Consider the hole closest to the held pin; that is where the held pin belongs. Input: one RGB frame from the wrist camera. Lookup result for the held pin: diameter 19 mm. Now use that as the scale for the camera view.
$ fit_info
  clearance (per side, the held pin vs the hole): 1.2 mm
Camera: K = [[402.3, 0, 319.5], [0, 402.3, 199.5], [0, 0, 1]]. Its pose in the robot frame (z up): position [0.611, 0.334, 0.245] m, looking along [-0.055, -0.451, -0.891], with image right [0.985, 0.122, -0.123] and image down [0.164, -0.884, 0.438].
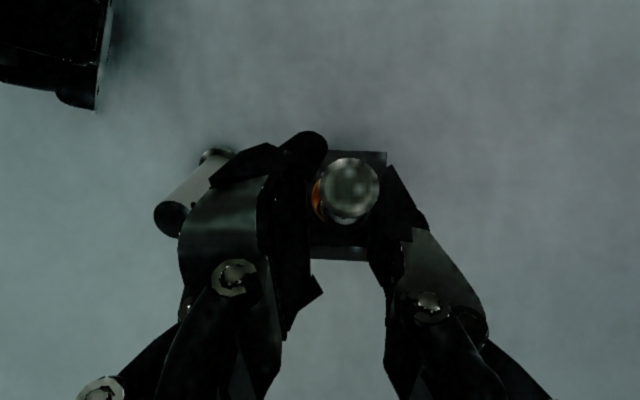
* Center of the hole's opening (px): (340, 197)
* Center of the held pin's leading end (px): (345, 206)
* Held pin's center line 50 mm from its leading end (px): (347, 193)
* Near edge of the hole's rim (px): (339, 224)
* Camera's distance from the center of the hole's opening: 15.8 cm

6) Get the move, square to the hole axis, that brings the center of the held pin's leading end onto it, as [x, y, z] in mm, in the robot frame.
[-2.4, 3.3, -3.1]

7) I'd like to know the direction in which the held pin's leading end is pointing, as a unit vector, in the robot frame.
[0.01, -0.52, -0.86]

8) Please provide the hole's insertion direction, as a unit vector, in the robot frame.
[0.04, -0.67, -0.74]

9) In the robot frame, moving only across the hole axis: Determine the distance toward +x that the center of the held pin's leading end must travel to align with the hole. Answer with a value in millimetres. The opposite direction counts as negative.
-2.4

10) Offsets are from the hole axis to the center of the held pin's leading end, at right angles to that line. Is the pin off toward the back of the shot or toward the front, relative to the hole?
Toward the front

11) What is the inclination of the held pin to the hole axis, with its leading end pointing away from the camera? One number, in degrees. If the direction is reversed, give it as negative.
11
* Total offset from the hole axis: 5.1 mm
